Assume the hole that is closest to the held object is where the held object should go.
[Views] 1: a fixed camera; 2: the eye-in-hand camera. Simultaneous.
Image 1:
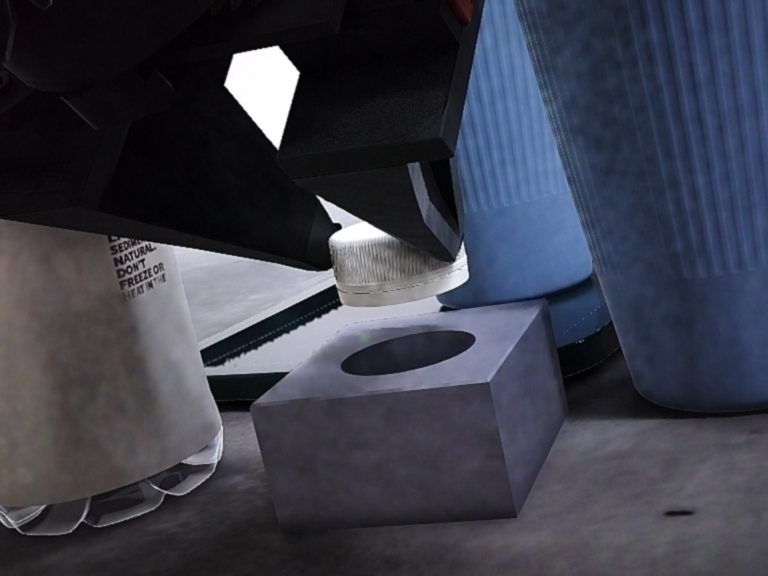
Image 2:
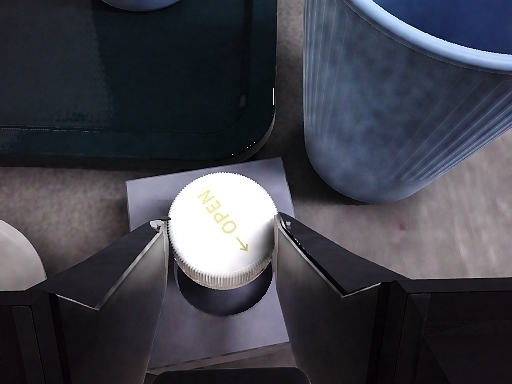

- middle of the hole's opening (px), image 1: (407, 352)
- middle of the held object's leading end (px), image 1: (404, 288)
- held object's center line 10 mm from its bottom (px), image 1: (396, 246)
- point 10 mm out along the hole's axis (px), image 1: (398, 310)
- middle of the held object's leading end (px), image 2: (223, 238)
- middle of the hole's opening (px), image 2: (224, 264)
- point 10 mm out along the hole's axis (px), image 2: (223, 256)
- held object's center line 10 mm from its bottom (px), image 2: (223, 228)
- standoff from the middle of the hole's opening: 14 mm
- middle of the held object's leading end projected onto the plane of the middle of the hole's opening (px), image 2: (225, 251)
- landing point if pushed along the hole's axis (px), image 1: (417, 346)
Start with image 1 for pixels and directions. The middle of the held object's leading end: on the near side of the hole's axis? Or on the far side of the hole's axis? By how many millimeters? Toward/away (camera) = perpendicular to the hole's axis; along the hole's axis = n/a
4 mm to the far side
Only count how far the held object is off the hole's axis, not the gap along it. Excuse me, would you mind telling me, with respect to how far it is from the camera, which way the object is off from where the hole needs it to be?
Too far from the camera
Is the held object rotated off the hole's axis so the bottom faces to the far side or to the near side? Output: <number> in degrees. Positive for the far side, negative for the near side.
1
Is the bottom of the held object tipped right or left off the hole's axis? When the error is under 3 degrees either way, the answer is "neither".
neither
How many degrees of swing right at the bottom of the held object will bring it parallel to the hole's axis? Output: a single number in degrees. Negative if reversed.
1
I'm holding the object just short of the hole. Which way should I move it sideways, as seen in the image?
Left.
